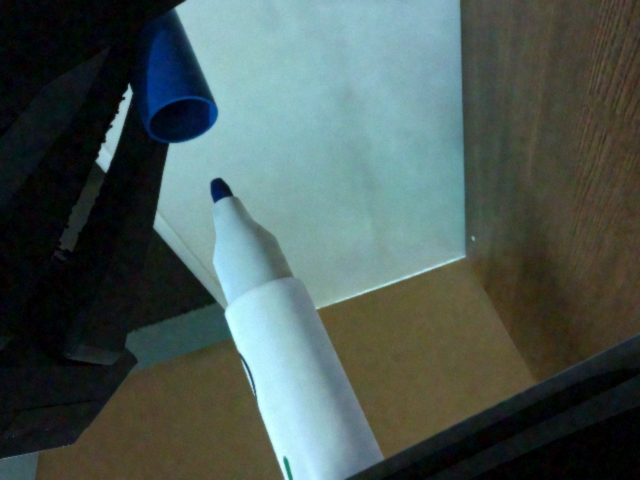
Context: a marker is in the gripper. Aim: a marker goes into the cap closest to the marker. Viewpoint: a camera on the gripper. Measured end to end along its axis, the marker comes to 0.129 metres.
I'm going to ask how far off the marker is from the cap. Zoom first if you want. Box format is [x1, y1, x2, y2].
[50, 0, 360, 310]
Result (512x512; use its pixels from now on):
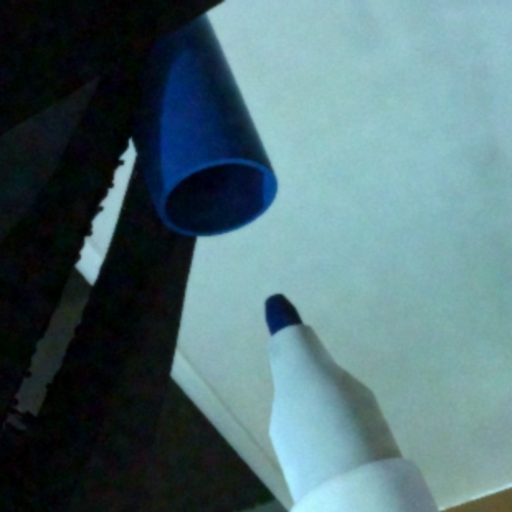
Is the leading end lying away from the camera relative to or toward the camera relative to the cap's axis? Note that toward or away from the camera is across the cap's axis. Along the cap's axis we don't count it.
Away
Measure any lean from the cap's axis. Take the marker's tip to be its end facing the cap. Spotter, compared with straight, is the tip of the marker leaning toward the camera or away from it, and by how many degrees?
Away from the camera, 4°
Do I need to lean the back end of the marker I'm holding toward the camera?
No.
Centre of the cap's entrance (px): (219, 199)
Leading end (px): (273, 295)
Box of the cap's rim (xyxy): [164, 163, 271, 232]
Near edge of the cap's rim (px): (206, 167)
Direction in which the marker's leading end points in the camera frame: [-0.40, -0.84, 0.38]
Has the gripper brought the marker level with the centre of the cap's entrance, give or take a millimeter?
No
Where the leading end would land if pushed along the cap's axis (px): (236, 202)
